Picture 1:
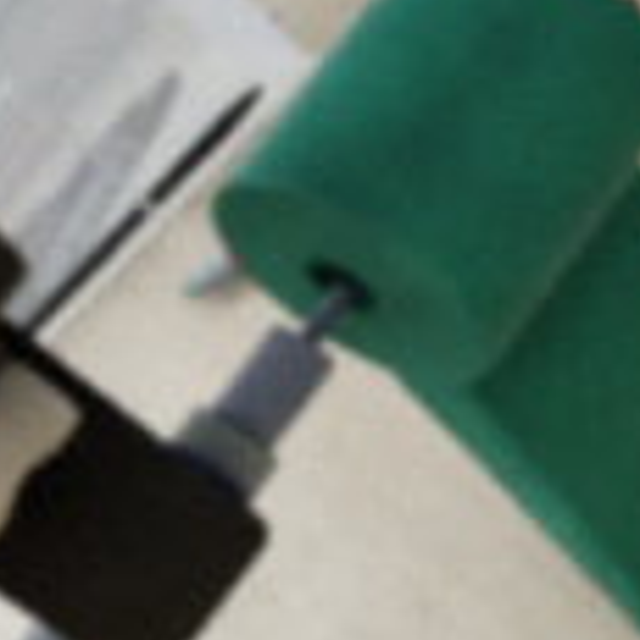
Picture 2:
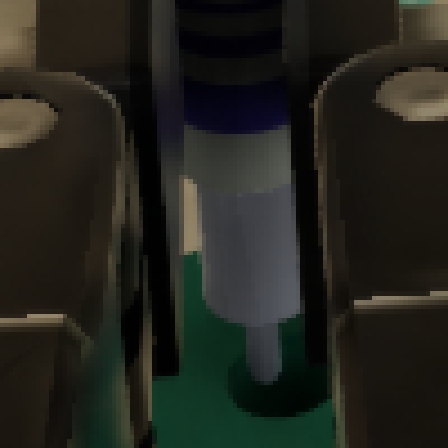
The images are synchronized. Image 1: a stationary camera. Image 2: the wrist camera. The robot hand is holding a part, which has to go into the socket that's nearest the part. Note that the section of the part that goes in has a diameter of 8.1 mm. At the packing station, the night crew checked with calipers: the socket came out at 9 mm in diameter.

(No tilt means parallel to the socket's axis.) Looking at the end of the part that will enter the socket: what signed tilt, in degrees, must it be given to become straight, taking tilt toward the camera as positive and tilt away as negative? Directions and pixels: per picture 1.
-8°
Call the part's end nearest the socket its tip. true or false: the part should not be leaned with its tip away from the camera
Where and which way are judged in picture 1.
false
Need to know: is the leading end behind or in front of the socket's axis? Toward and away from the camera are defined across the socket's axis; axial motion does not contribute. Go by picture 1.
In front
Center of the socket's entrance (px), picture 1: [341, 287]
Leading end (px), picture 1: [348, 286]
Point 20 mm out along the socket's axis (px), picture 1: [237, 425]
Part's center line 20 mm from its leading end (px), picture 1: [241, 429]
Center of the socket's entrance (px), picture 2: [286, 374]
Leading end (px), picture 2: [266, 379]
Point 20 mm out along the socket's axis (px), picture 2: [239, 167]
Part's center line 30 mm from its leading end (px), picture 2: [240, 37]
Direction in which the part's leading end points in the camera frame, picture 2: [0.03, 0.88, 0.47]
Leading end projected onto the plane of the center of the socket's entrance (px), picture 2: [266, 379]
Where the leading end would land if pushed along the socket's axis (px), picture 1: [348, 286]
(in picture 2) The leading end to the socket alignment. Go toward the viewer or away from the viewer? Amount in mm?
0.0 mm
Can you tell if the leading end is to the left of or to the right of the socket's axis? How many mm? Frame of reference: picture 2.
Left, 1.5 mm
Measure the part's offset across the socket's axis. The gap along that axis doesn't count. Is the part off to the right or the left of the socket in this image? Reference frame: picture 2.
The left
